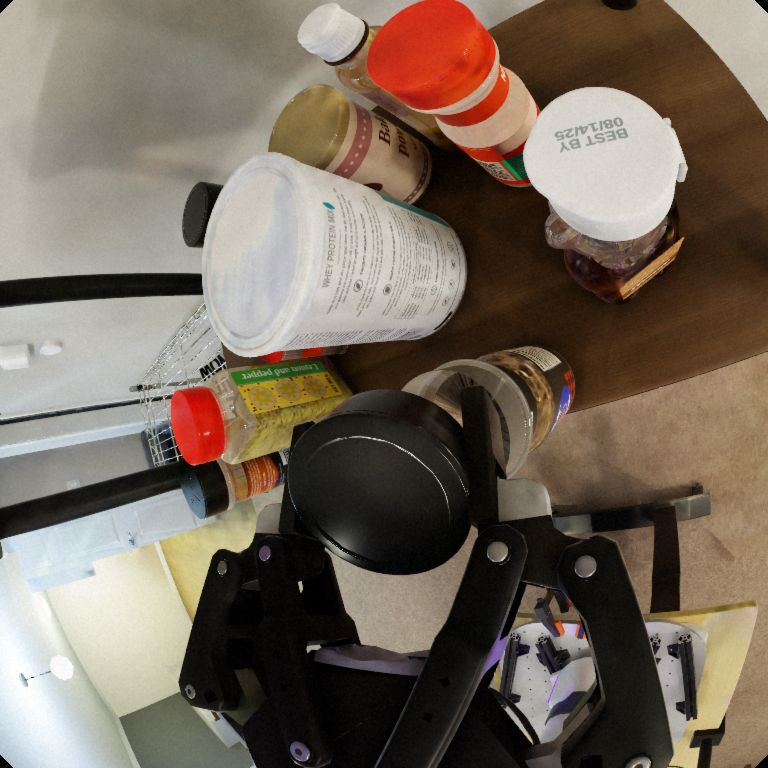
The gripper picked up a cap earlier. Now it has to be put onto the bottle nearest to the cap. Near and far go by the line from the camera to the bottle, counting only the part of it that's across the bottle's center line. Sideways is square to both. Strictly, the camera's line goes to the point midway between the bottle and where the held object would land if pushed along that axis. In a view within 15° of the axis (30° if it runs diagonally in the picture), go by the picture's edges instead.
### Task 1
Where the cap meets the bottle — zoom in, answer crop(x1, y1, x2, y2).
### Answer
crop(230, 310, 540, 620)
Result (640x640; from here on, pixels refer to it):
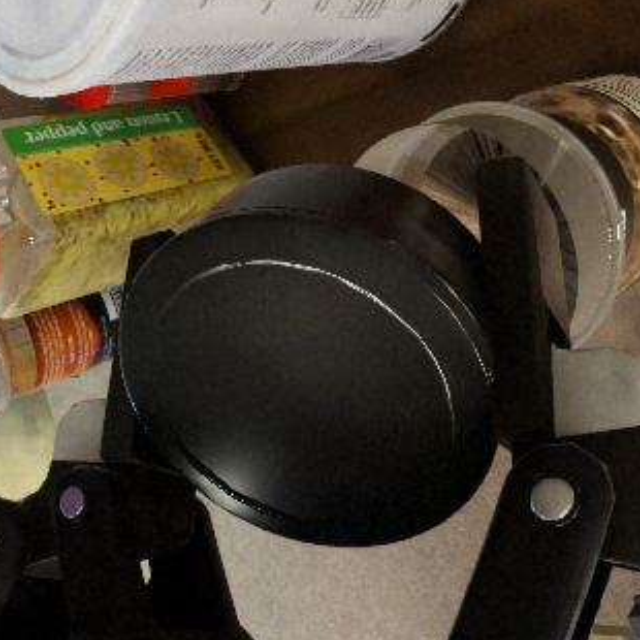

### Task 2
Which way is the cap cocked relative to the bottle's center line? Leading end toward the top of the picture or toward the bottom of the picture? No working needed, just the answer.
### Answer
up

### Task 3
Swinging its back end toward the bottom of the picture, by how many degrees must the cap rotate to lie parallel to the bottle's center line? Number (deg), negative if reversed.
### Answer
-17

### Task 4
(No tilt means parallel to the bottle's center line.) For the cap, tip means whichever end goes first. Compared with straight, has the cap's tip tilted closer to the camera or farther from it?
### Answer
Farther from the camera.

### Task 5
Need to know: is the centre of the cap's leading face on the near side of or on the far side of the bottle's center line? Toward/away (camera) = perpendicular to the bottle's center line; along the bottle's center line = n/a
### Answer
far side

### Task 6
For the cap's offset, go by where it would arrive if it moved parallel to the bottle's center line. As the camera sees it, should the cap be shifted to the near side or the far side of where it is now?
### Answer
the near side

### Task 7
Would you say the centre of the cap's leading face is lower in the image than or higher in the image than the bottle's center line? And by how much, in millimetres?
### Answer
lower, 1.2 mm

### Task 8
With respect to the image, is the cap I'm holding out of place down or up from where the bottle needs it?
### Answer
down
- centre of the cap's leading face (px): x=338, y=331
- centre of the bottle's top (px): x=487, y=241
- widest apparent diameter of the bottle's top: 274 px
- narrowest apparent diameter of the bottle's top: 240 px
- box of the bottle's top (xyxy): [372, 102, 620, 371]
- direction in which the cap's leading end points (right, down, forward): [0.32, -0.29, 0.90]
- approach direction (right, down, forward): [0.61, -0.14, 0.78]
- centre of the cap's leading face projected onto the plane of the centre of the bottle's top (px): x=468, y=259
